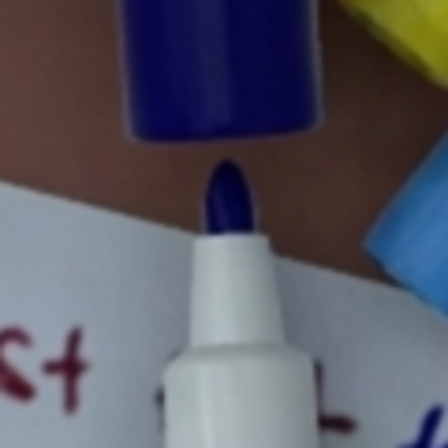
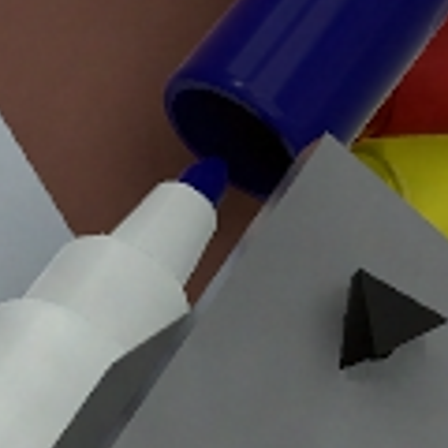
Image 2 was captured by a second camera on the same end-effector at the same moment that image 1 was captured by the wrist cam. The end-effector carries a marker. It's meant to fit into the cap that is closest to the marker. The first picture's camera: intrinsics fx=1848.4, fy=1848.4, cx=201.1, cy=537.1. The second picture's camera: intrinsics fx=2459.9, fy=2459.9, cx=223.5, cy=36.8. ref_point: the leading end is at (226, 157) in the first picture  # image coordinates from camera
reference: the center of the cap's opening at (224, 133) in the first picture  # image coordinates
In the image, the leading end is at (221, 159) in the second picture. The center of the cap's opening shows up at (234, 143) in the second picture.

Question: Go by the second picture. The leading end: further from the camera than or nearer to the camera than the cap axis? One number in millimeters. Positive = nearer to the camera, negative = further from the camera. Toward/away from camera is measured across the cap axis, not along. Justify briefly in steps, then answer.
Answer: The second picture: leading end at (221, 159), cap at (234, 143)
The first picture: leading end at (226, 157), cap at (224, 133)
Let g be the gap along the axis, d the offset away from the second picture's camera, and s the offset to the right in the second picture
s ≈ 0.0 mm
In the second picture it looks 1.9 mm out along the axis: 0.9 g + 0.43 d = 1.9
In the first picture it looks 2.0 mm out along the axis: 1.0 g - 0.06 d + 0.01 s = 2.0
Solving: g = 2.0 mm, d = 0.2 mm
=> -0.2

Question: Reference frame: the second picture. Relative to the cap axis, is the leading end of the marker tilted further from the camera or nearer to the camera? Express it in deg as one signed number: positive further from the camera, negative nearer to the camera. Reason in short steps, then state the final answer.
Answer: If it were straight, the marker would be seen about 65° from end-on
It's seen about 51° from end-on
Its rear end leans 65 - 51 = 14° nearer to the camera, so its leading end points further from the camera
=> +14

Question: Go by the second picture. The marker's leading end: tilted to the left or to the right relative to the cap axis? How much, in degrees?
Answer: 2 degrees left
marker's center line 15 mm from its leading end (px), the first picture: (236, 336)
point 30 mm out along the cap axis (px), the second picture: (30, 396)
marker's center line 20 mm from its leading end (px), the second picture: (110, 311)
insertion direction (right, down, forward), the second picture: [0.57, -0.68, 0.46]
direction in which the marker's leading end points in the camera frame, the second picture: [0.46, -0.60, 0.66]
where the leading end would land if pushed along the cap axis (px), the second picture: (234, 143)
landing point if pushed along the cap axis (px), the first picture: (224, 133)
